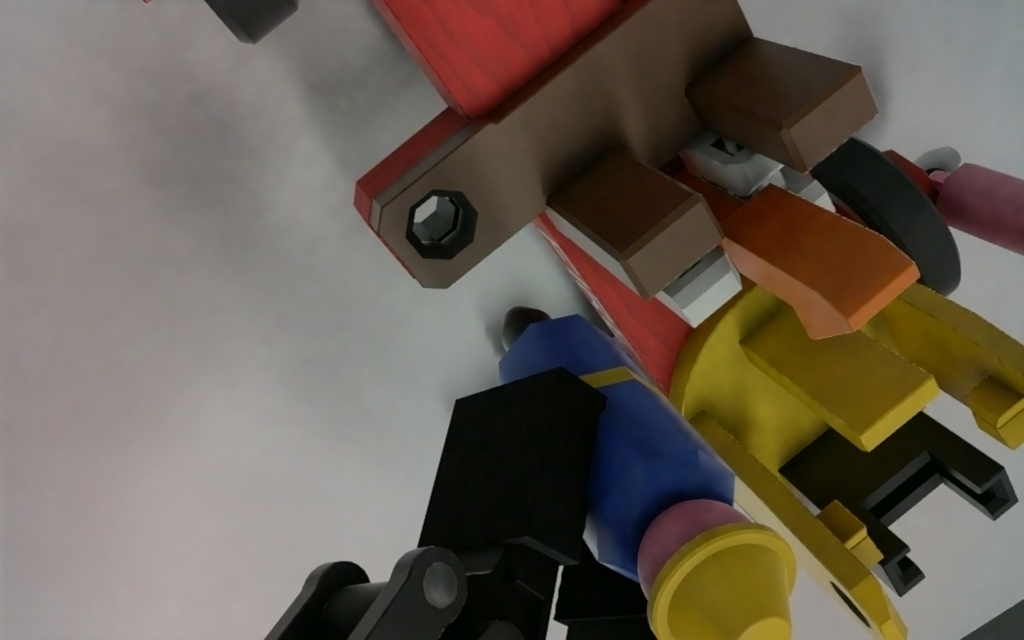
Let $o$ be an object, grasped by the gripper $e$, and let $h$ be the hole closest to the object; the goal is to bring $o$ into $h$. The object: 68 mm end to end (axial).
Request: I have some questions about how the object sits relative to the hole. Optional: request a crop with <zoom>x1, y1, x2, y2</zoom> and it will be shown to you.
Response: <zoom>360, 150, 610, 400</zoom>
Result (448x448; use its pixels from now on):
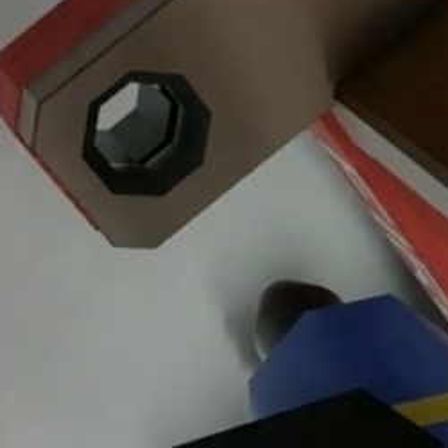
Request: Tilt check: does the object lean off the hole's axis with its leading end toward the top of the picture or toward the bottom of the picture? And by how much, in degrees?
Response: Up, 2°
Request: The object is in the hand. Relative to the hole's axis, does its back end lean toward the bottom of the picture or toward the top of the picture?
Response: Down
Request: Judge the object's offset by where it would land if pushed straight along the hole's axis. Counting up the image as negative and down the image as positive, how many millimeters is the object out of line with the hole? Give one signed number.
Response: +7 mm
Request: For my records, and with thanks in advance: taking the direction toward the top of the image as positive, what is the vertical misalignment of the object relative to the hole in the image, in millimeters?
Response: -7 mm
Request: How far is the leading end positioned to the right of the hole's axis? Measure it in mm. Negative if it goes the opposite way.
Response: 4
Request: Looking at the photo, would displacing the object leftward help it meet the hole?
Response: Yes
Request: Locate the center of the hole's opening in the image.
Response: (146, 135)
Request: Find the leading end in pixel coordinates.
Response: (282, 303)
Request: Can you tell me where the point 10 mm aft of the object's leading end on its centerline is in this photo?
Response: (323, 358)
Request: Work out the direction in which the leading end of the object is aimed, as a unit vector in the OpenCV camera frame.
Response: [-0.32, -0.43, 0.85]
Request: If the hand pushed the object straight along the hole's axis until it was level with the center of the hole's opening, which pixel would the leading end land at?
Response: (194, 202)
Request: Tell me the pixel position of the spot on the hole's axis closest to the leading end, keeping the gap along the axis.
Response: (230, 228)
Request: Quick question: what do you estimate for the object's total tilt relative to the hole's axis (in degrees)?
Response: 2°
